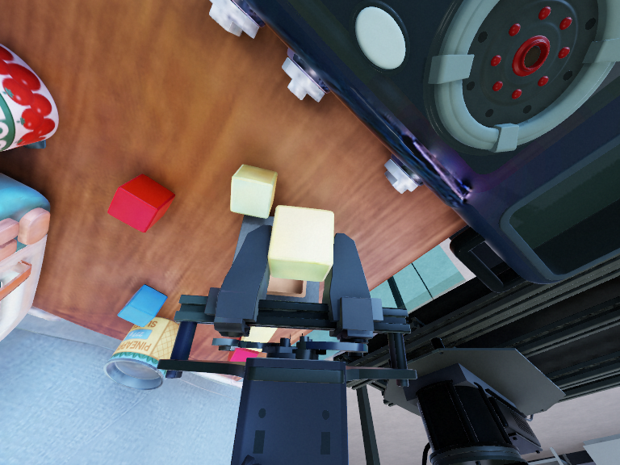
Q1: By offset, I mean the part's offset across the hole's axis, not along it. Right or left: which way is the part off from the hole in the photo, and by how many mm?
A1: Right, 11.1 mm
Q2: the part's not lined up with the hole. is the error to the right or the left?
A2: to the right
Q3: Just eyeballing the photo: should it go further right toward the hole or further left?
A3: It should go further left.
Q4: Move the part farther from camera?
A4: Yes
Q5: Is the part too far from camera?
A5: No
